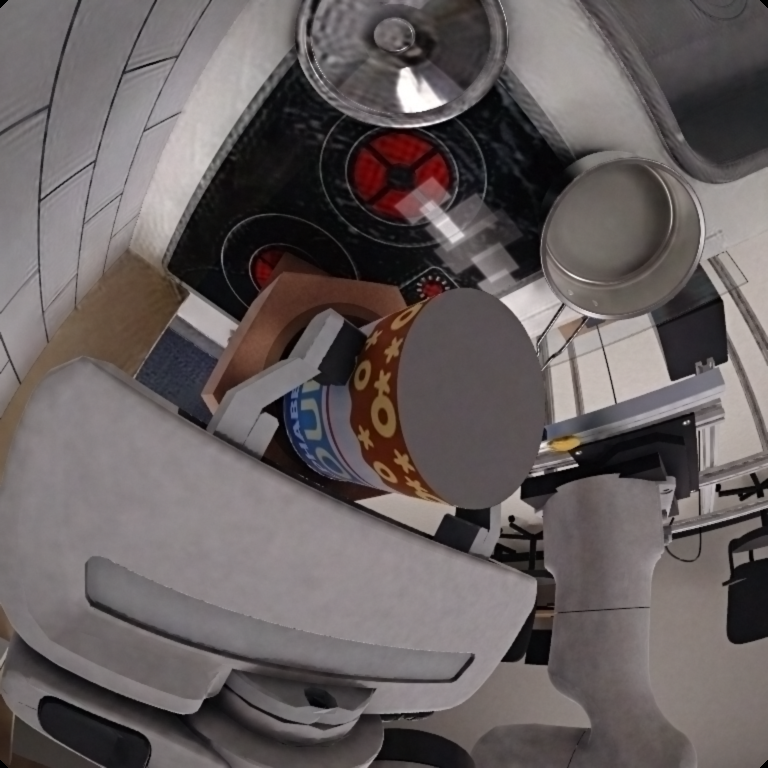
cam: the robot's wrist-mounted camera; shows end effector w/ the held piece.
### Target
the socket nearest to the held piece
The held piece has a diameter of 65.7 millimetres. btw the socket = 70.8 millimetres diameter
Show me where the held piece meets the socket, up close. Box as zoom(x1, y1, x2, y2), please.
zoom(220, 230, 610, 620)
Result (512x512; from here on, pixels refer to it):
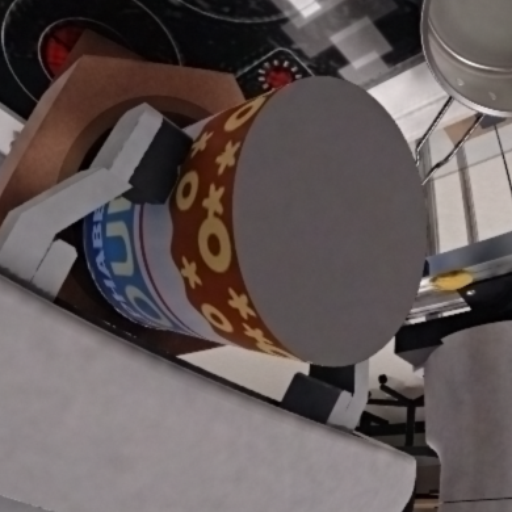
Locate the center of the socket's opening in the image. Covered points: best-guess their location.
(167, 210)
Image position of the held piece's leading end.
(172, 235)
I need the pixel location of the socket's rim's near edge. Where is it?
(70, 207)
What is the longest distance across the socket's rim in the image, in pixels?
199 px
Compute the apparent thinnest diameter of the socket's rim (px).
176 px
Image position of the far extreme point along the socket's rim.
(248, 212)
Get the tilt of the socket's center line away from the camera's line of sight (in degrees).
27.8 degrees
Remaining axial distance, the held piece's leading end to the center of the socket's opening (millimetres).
2.6 mm
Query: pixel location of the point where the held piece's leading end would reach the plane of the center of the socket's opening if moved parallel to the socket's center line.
(168, 234)
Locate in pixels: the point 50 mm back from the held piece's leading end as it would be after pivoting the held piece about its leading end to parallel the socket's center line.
(263, 239)
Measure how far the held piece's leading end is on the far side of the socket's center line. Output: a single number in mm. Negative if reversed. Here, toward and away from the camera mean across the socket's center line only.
0.6
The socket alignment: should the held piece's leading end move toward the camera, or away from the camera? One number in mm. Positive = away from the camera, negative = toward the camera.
-0.6
